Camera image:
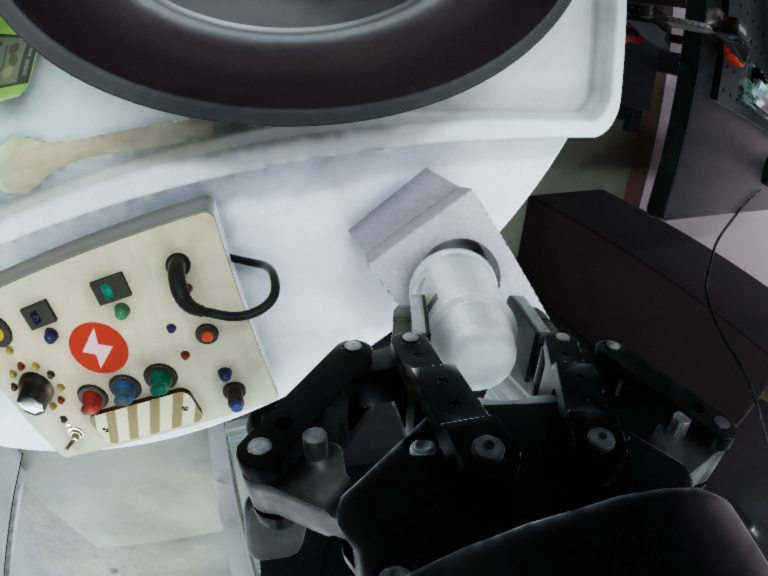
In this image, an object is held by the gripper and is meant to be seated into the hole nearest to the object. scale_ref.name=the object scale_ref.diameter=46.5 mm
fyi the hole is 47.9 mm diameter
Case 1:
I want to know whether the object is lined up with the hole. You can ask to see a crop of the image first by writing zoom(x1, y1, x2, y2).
zoom(340, 230, 570, 460)
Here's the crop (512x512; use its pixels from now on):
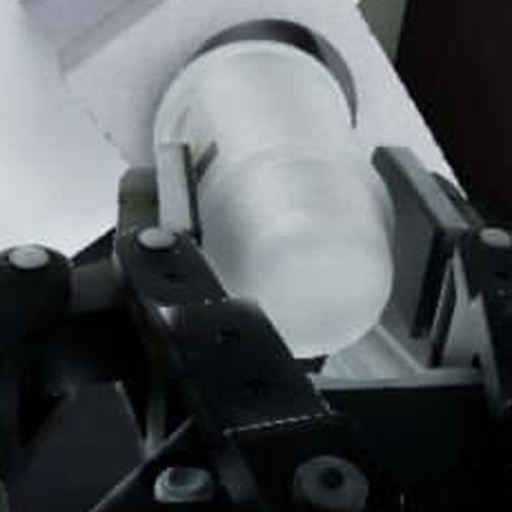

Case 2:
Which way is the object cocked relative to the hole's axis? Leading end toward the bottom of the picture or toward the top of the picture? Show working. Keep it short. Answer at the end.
Leading end at (252, 135)
50 mm back along its center line: (292, 236)
If it were straight, that would be at (319, 220)
The difference has a component of 16.3 px toward the bottom of the picture
At about 5.08 px/mm, that's 16.3 / 5.08 = 3.2 mm
Its back end leans asin(3.2 / 50) = 4° that way, so its leading end points toward the top of the picture
Answer: Up

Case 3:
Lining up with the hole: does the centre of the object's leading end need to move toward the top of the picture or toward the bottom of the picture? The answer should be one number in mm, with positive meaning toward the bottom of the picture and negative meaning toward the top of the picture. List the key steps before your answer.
Leading end at (252, 135), hole at (264, 117)
Gap along the axis ≈ 6.2 mm
Pushed straight in, it lands at (246, 127)
Its miss has a component of 10.0 px toward the bottom of the picture
Scale that way ≈ 3.99 px/mm
Offset = 10.0 / 3.99 = 2.5 mm
Answer: -2.5

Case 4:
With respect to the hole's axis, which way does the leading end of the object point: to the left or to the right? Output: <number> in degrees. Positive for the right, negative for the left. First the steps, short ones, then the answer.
Leading end at (252, 135)
50 mm back along its center line: (292, 236)
If it were straight, that would be at (319, 220)
The difference has a component of 25.7 px to the left
At about 5.22 px/mm, that's 25.7 / 5.22 = 4.9 mm
Its back end leans asin(4.9 / 50) = 6° that way, so its leading end points to the right
Answer: 6

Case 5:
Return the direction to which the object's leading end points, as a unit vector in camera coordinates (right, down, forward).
[0.02, -0.36, 0.93]

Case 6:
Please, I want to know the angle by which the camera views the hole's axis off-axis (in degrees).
23 degrees
